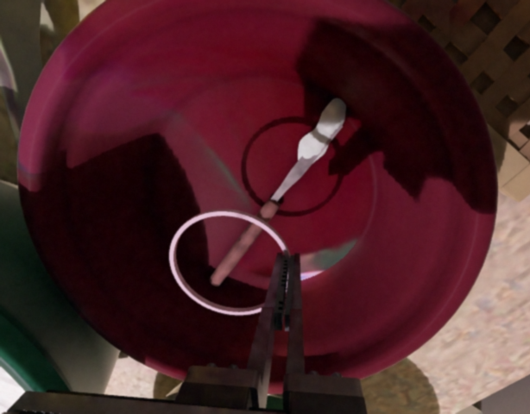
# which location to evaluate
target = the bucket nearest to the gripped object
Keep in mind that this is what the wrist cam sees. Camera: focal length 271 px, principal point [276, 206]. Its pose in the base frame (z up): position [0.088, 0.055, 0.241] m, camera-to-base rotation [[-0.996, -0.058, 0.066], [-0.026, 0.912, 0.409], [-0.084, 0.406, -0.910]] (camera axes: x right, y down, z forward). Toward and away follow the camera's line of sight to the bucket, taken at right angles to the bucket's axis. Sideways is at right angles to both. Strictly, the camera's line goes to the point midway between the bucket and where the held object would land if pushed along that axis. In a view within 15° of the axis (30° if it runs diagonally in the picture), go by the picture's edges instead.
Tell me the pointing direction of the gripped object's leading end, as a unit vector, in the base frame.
[-0.02, 0.00, -1.00]
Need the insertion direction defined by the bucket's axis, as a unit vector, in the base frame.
[0.00, 0.00, -1.00]
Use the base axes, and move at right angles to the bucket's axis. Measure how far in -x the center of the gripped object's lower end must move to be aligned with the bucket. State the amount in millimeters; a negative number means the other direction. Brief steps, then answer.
Move right ≈ 3.2 mm, along [-0.94, 0.33, 0.00]
Move away from the camera ≈ -14.2 mm, along [0.33, 0.94, 0.00]
x: 3.2 × -0.94 + -14.2 × 0.33 = -7.7 mm
So: 7.7
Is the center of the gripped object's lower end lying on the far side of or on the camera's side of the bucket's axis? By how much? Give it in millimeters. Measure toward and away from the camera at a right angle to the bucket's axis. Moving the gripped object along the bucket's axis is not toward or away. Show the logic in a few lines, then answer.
Leading end at [231, 264], bucket at [242, 247]
Gap along the axis ≈ 3.6 mm
Pushed straight in, it lands at [232, 261]
Its miss has a component of 16.5 px away from the camera
Scale that way ≈ 1.17 px/mm
Offset = 16.5 / 1.17 = 14.1 mm
So: 14.1 mm to the far side
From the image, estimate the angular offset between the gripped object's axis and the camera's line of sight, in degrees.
39
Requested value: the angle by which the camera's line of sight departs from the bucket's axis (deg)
35
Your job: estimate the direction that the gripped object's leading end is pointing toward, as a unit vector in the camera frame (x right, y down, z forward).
[0.10, -0.40, 0.91]
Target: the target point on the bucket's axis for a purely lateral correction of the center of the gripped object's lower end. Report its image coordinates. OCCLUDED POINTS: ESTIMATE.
[241, 250]
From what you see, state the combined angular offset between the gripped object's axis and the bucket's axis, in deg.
1
